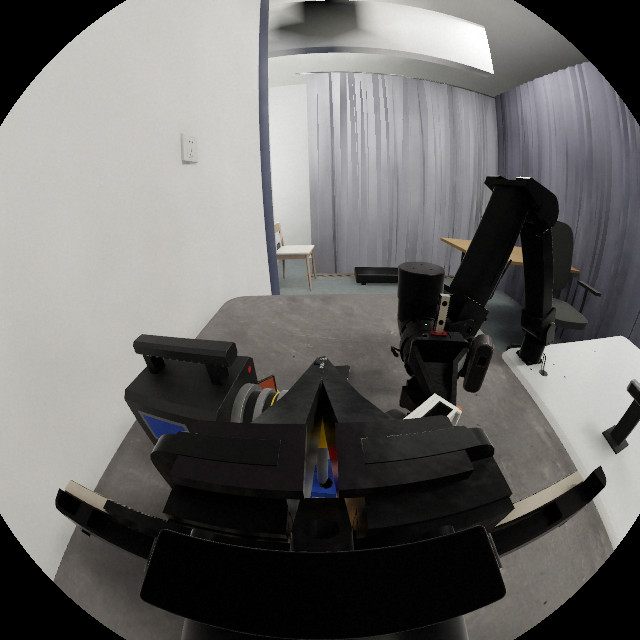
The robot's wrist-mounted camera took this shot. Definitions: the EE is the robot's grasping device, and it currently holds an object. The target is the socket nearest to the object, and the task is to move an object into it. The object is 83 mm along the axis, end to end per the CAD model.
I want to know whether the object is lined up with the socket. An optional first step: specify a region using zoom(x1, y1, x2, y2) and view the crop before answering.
zoom(270, 420, 370, 520)
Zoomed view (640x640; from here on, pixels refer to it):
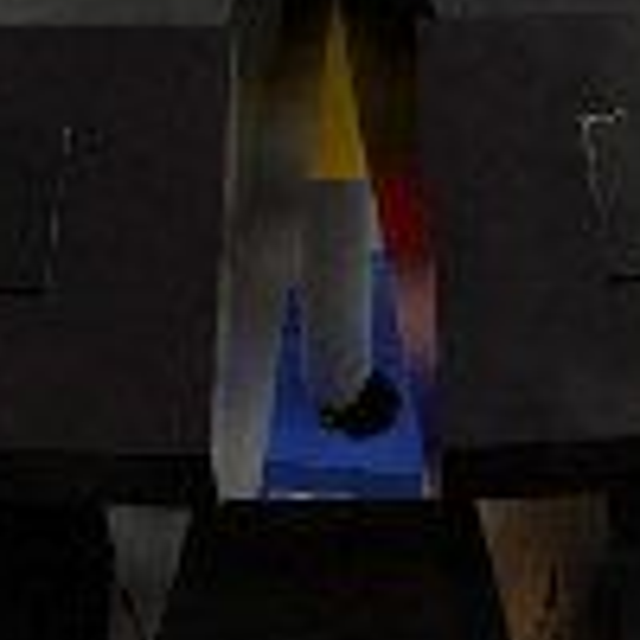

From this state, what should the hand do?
Tilt the object's top 2.4° toward the camera, pivoting on its bottom. Move the object 2.4 mm right and 0.8 mm toward the camera. Then push it straight in.

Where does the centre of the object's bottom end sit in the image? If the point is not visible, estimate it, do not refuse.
[336, 394]

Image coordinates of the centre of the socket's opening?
[358, 403]

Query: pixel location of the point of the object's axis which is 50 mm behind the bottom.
[330, 123]

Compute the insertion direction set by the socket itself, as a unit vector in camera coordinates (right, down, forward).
[0.03, 0.88, 0.47]

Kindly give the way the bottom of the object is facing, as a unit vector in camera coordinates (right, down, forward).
[0.02, 0.90, 0.43]

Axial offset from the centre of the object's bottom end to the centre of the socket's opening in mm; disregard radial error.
1.0 mm

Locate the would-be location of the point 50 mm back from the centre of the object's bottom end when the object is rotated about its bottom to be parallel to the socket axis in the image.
[322, 143]

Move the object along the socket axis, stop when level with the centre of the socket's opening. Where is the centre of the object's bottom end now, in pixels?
[336, 398]
